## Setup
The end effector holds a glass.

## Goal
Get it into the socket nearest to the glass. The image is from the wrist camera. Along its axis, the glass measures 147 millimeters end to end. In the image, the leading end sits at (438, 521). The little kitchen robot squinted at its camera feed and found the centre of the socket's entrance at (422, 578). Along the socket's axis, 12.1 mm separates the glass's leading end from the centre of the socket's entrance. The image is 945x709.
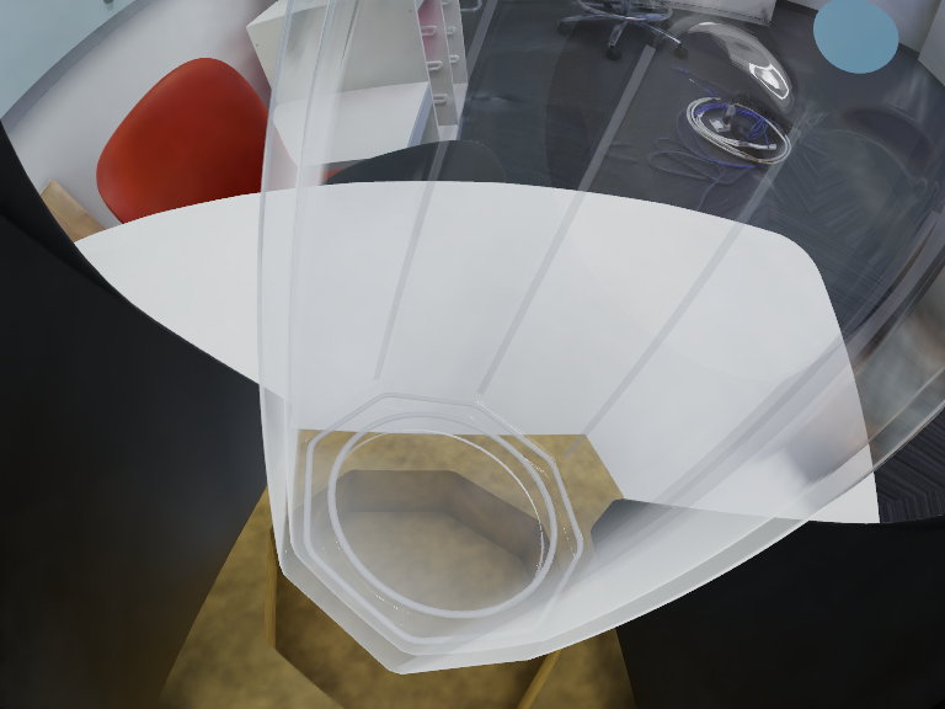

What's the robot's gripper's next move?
Tilt the glass's tail end 9° to the left and 7° further from the camera, pivoting on its leading end. Move the glass 8 mm nearer to the camera. Then slide it straight in.
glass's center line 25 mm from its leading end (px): (480, 454)
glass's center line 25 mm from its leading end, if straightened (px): (461, 436)
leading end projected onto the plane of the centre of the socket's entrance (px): (429, 551)
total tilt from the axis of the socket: 12°
